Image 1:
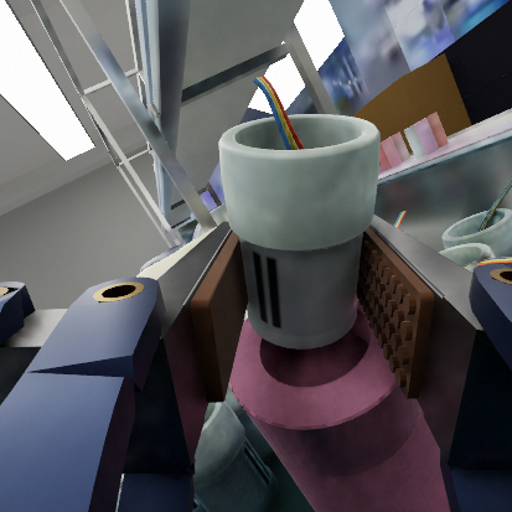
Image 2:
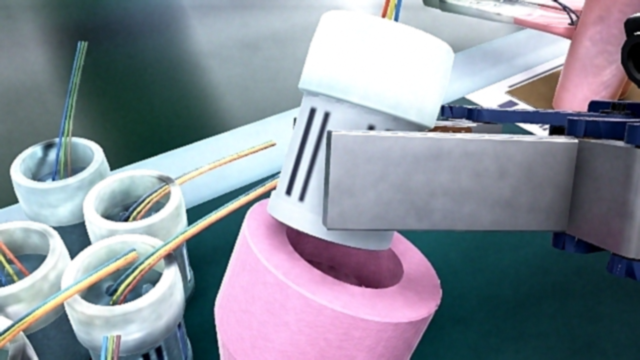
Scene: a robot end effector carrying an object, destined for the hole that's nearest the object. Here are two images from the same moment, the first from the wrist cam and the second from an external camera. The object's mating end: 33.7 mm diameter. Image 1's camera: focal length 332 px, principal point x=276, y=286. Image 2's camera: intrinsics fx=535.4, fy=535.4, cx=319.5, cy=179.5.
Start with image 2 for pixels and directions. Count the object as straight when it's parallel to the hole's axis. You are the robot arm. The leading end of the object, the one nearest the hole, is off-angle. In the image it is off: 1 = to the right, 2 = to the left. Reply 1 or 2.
1
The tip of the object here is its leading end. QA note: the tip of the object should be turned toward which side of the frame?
Left
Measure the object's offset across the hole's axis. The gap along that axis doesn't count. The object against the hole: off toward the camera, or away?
toward the camera
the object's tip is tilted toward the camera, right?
yes
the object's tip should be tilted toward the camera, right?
no
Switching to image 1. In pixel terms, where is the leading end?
x=301, y=309
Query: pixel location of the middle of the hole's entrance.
x=312, y=337
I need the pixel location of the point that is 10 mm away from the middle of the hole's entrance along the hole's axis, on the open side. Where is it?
x=303, y=314
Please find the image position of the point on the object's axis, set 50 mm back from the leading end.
x=298, y=141
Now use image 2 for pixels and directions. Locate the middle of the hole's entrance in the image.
x=345, y=248
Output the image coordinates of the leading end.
x=327, y=228
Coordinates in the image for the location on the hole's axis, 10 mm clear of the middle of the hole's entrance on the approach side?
x=359, y=217
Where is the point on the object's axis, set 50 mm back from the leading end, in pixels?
x=385, y=42
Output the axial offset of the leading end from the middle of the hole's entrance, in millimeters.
5.5 mm
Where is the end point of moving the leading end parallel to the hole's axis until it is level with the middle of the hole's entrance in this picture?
x=320, y=245
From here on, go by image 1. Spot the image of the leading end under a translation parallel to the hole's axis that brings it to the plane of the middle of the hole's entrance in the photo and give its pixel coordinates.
x=306, y=321
